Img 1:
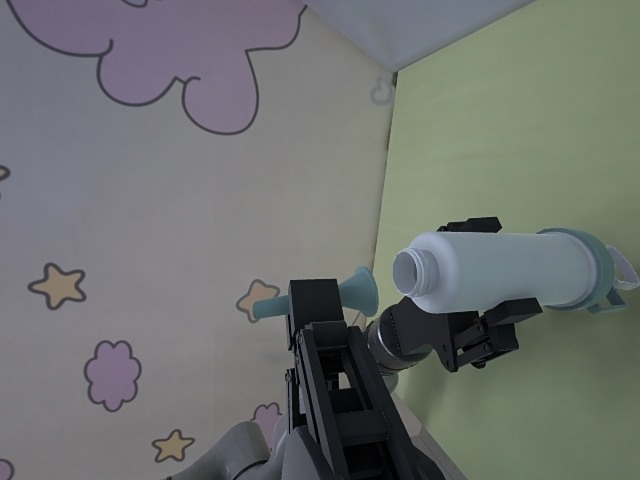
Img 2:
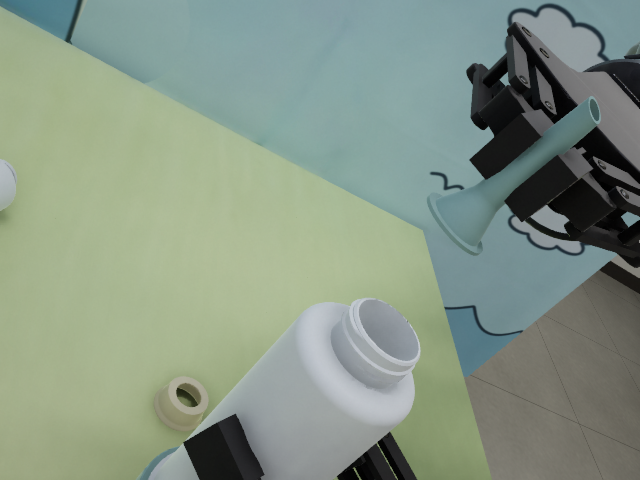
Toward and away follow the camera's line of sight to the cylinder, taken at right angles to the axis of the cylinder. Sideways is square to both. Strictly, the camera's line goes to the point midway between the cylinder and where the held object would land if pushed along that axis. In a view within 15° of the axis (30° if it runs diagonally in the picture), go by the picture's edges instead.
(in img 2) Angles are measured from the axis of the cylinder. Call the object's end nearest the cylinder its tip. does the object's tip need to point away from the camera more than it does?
yes
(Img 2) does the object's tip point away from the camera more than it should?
no
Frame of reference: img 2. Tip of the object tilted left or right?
Left
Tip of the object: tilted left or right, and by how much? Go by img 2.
Left by 6°
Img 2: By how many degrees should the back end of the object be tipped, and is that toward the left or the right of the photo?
6°, toward the left.
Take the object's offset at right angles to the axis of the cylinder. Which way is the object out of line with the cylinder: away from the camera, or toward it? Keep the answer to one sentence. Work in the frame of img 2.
It is out of line away from the camera.
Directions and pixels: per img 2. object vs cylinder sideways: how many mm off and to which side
8 mm, left
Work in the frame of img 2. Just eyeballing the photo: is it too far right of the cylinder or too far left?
It's too far left.
